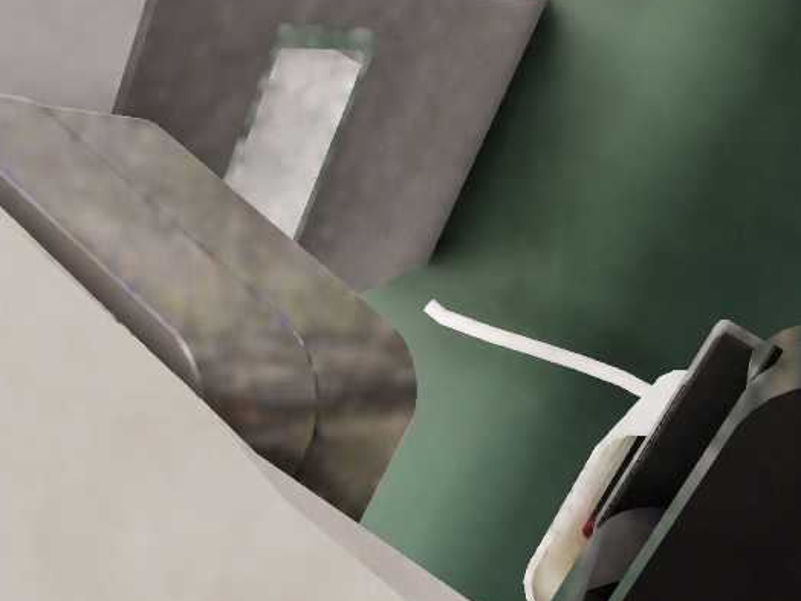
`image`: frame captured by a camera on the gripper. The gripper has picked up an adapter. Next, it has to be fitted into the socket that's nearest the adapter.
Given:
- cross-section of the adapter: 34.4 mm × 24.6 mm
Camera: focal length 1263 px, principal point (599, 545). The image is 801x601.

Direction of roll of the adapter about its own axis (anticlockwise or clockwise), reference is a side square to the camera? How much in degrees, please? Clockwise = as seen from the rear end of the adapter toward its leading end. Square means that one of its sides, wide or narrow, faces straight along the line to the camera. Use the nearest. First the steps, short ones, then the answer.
Across its leading end, its midline runs from (546, 546) to (636, 389)
Square to the camera, that would run from (533, 560) to (645, 382)
So it's rolled about 31° anticlockwise
=> 31° anticlockwise
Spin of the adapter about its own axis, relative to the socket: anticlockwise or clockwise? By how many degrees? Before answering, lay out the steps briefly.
Across its leading end, its midline runs from (546, 546) to (636, 389)
Matched to the socket, that would run from (542, 551) to (640, 385)
So it's rolled about 7° anticlockwise
=> 7° anticlockwise
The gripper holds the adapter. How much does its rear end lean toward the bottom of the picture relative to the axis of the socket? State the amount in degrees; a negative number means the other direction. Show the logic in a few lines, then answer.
Leading end at (589, 471)
10 mm back along its center line: (651, 510)
If it were straight, that would be at (652, 510)
The difference has a component of 0.6 px toward the bottom of the picture
At about 7.37 px/mm, that's 0.6 / 7.37 = 0.1 mm
Its rear end leans asin(0.1 / 10) = 1° that way, so its leading end points toward the top of the picture
=> 1
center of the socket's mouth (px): (281, 167)
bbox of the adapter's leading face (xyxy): [515, 359, 661, 587]
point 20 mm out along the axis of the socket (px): (404, 243)
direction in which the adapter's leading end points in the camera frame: [-0.85, -0.53, 0.02]
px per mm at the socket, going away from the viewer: 3.0
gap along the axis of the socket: 57.8 mm
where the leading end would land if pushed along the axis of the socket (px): (232, 250)
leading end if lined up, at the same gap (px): (640, 388)
